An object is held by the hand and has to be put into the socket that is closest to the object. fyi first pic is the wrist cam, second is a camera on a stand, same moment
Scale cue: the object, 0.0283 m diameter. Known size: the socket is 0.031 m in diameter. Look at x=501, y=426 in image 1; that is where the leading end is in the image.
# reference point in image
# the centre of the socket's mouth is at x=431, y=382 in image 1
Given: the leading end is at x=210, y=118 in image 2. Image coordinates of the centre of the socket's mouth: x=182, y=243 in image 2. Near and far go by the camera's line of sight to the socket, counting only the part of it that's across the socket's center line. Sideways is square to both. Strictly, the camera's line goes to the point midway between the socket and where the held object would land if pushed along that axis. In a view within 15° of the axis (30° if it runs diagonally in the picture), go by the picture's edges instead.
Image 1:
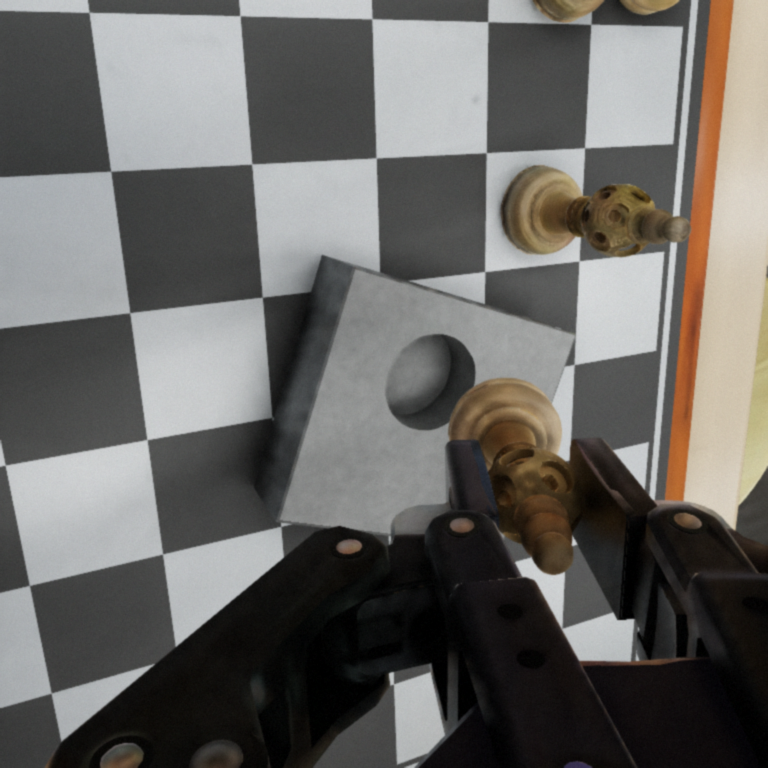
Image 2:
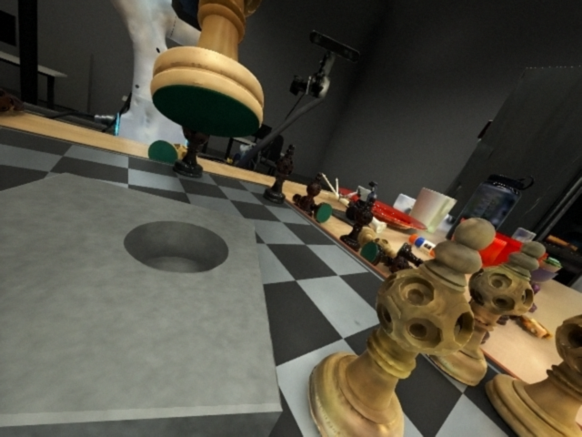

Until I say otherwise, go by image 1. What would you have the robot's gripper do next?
Swing the object's rear end 14° up in the image and 20° away from the camera, pivoting on its leading end. Then slide it straight in.
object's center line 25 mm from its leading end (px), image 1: x=515, y=466
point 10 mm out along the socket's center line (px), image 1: x=446, y=391
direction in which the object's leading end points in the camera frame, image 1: [0.02, -0.32, 0.95]
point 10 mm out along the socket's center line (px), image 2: x=188, y=216
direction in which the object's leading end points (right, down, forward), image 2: [-0.10, 0.99, -0.02]
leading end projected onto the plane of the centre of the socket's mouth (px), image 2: x=180, y=242
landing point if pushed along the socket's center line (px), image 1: x=431, y=384
